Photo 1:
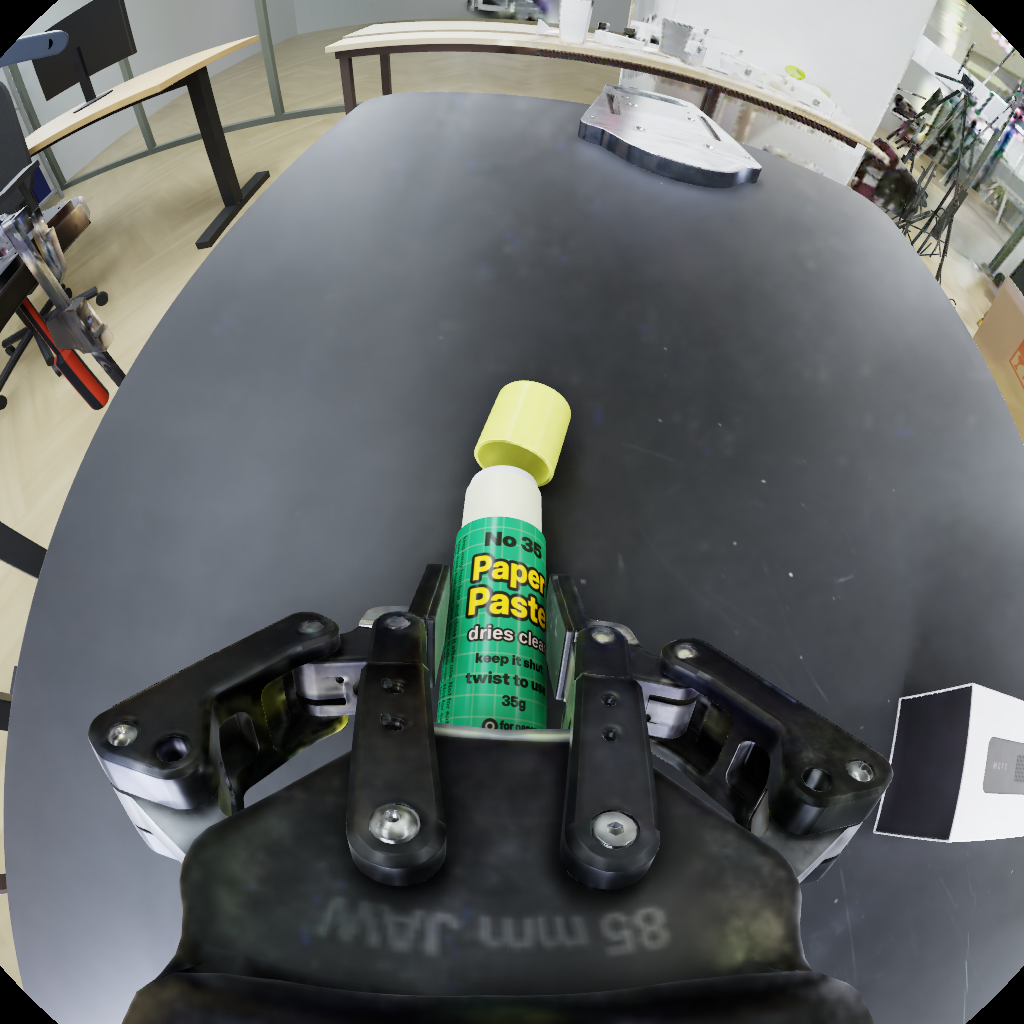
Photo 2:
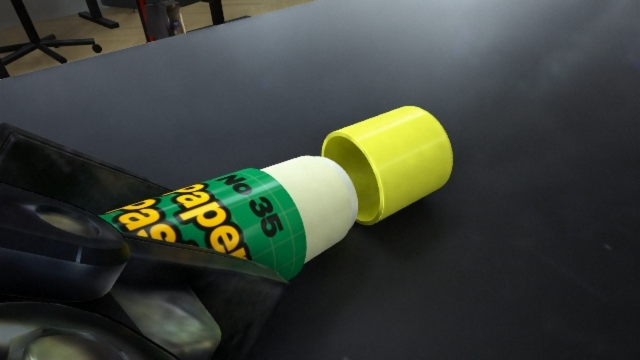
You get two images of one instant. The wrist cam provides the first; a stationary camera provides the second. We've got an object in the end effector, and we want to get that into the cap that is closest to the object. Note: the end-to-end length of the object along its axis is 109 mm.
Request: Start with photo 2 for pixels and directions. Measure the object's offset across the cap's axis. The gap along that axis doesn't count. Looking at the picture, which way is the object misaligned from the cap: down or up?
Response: Down
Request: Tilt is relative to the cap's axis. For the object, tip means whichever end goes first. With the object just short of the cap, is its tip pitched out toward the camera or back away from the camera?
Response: Back away from the camera
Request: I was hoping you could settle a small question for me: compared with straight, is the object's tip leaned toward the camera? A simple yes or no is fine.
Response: No
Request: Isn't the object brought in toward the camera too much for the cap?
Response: No
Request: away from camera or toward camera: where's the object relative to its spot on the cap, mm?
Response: away from camera, 2 mm
